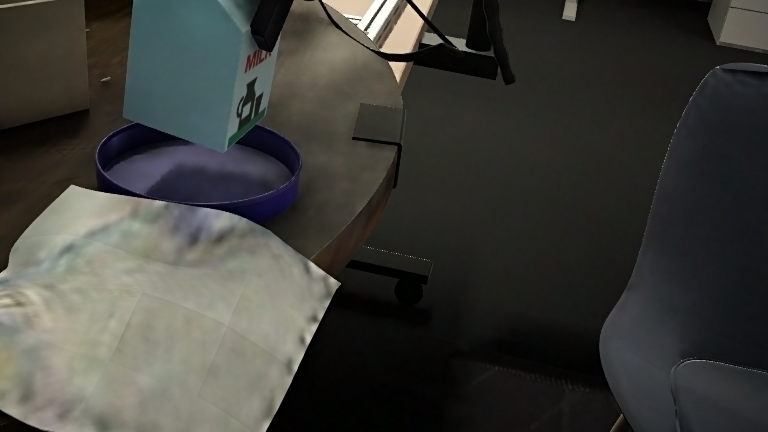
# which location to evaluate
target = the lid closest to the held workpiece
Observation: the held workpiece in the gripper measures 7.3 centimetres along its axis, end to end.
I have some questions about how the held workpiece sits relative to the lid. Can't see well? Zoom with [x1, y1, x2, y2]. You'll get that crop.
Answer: [40, 0, 370, 330]
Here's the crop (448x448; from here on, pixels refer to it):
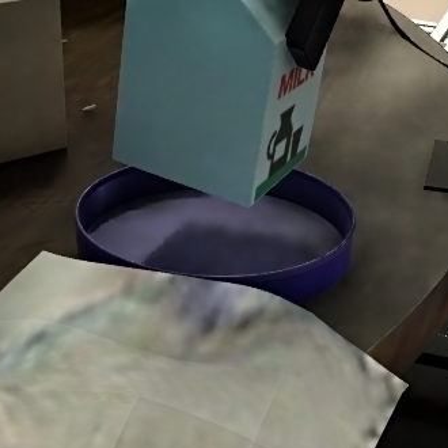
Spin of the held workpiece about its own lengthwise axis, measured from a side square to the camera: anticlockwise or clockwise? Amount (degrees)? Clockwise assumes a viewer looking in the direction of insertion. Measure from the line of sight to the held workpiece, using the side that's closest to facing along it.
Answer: 20° clockwise
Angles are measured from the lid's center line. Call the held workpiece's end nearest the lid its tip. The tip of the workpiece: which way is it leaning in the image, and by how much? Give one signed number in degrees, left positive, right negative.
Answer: 8°
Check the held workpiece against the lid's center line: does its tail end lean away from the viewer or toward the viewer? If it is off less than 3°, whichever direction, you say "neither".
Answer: neither
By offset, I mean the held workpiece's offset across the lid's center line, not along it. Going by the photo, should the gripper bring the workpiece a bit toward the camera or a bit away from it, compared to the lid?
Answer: A bit toward the camera, 4.1 mm.
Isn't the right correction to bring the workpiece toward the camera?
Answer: Yes
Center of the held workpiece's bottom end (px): (213, 158)
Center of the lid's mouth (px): (218, 210)
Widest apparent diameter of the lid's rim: 273 px
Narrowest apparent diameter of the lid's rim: 118 px
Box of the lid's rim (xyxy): [78, 156, 351, 274]
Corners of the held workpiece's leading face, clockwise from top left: (110, 159), (180, 113), (306, 157), (250, 210)
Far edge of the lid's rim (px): (218, 156)
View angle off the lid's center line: 64°
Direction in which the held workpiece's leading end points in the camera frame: [-0.26, 0.84, 0.48]
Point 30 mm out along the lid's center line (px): (219, 128)
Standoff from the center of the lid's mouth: 17.3 mm
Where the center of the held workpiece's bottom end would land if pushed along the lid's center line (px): (212, 205)
